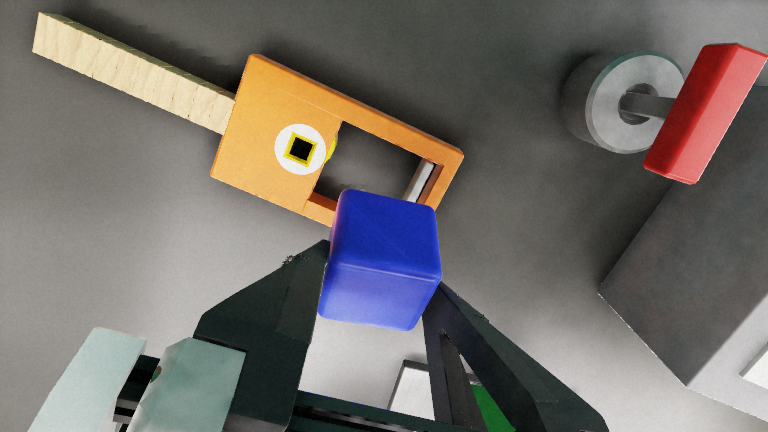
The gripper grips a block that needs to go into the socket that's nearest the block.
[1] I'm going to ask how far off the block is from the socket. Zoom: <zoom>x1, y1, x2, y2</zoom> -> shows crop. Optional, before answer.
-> <zoom>210, 0, 510, 300</zoom>
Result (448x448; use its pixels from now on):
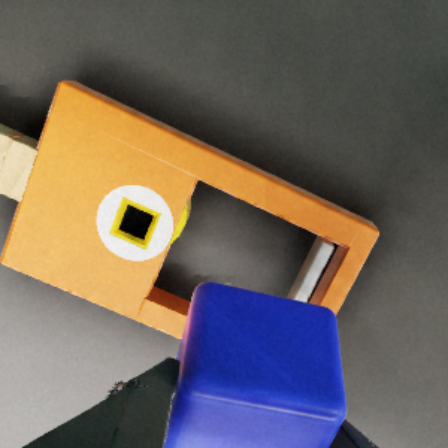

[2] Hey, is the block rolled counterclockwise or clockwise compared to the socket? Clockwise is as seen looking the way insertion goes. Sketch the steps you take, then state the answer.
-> Across its leading end, its midline runs from (187, 324) to (314, 350)
Matched to the socket, that would run from (190, 316) to (310, 357)
So it's rolled about 10° counterclockwise
Answer: counterclockwise

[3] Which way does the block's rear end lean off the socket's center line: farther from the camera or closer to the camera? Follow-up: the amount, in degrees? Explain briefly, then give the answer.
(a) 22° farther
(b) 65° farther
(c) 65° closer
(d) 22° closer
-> Leading end at (252, 337)
30 mm back along its center line: (249, 416)
If it were straight, that would be at (251, 381)
The difference has a component of 39.6 px farther from the camera
At about 3.47 px/mm, that's 39.6 / 3.47 = 11.4 mm
Its rear end leans asin(11.4 / 30) = 22° that way, so its leading end points closer to the camera
Answer: a

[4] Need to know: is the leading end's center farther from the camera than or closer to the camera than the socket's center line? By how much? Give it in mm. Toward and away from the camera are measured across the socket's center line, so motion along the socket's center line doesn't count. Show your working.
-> Leading end at (252, 337), socket at (245, 273)
Gap along the axis ≈ 31.1 mm
Pushed straight in, it lands at (252, 304)
Its miss has a component of 31.1 px farther from the camera
Scale that way ≈ 2.81 px/mm
Offset = 31.1 / 2.81 = 11.1 mm
Answer: farther, 11.1 mm

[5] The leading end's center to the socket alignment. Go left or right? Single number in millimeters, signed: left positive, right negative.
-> 2.5

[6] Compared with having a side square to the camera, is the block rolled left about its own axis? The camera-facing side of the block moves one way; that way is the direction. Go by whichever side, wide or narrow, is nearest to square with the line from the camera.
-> no
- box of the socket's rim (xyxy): [145, 177, 349, 359]
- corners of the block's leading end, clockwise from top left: (200, 275), (335, 305), (296, 390), (176, 367)
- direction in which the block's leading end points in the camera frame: [0.01, -0.67, 0.74]
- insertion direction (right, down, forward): [-0.01, -0.34, 0.94]
